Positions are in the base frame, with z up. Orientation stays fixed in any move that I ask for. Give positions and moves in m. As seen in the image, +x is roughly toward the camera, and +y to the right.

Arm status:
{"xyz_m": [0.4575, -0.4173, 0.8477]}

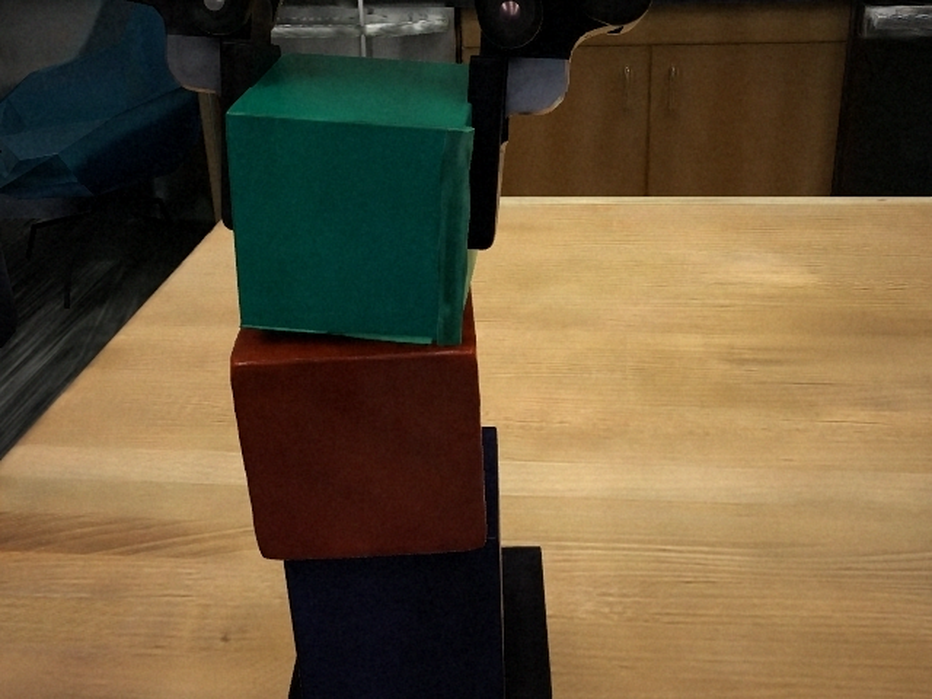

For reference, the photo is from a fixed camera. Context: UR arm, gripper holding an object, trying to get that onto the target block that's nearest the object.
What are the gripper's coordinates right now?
[0.4575, -0.4173, 0.8477]
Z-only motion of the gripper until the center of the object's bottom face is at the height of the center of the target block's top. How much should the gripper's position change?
[0.0000, 0.0000, -0.0028]
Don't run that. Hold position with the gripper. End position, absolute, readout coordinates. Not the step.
[0.4575, -0.4173, 0.8477]
